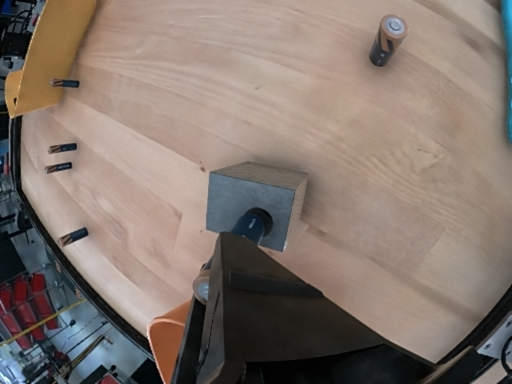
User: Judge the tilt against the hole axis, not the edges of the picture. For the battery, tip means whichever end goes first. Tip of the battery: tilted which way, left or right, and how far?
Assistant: 6° to the left

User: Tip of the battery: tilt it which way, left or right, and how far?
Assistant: 6° to the right

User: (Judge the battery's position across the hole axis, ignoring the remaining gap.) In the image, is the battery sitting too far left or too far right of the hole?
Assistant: Left

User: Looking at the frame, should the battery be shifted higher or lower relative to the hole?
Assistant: Higher

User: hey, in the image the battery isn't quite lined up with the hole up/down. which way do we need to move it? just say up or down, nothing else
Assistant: up

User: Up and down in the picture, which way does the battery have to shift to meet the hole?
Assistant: Up
